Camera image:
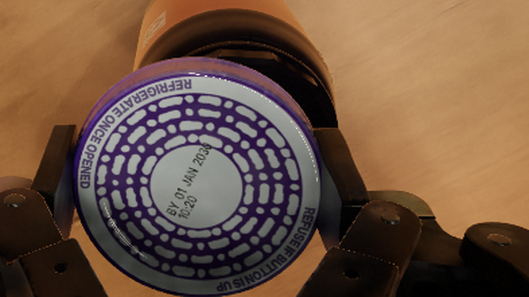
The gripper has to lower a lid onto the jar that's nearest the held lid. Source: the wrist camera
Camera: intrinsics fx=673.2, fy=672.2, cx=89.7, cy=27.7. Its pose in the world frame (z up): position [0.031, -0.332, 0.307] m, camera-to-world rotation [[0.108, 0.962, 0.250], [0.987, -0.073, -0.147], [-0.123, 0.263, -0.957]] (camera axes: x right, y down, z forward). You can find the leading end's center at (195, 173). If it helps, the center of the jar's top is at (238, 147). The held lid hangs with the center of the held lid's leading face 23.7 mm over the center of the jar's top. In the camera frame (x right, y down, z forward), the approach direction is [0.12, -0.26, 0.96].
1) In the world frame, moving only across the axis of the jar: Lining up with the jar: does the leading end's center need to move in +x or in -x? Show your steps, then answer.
Move right ≈ 13.3 mm, along [-0.06, 1.00, 0.00]
Move away from the camera ≈ 5.0 mm, along [1.00, 0.06, 0.00]
x: 13.3 × -0.06 + 5.0 × 1.0 = 4.2 mm
Answer: +x
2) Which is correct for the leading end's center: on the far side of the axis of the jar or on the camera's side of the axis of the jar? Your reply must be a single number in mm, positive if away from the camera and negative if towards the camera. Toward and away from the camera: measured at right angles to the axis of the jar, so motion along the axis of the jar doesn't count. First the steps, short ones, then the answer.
Leading end at (195, 173), jar at (238, 147)
Gap along the axis ≈ 23.7 mm
Pushed straight on, it lands at (193, 137)
Its miss has a component of 14.9 px towards the camera
Scale that way ≈ 3.01 px/mm
Offset = 14.9 / 3.01 = 5.0 mm
Answer: -5.0
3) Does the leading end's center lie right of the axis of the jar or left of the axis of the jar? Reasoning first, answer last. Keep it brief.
Leading end at (195, 173), jar at (238, 147)
Gap along the axis ≈ 23.7 mm
Pushed straight on, it lands at (193, 137)
Its miss has a component of 44.1 px left
Scale that way ≈ 3.31 px/mm
Offset = 44.1 / 3.31 = 13.3 mm
Answer: Left
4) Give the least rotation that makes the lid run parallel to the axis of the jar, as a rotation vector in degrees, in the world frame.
[0, 1, 0]
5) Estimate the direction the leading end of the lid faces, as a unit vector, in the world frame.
[0.02, 0.00, -1.00]
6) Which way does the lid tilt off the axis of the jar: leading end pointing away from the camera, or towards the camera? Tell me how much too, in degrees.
1° away
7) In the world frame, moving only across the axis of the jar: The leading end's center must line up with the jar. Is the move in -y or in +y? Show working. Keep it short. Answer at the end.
Move right ≈ 13.3 mm, along [-0.06, 1.00, 0.00]
Move away from the camera ≈ 5.0 mm, along [1.00, 0.06, 0.00]
y: 13.3 × 1.0 + 5.0 × 0.06 = 13.6 mm
Answer: +y
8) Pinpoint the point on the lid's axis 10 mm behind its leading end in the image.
(196, 190)
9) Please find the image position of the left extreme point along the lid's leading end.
(75, 184)
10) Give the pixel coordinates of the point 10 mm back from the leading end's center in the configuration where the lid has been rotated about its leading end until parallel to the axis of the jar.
(196, 191)
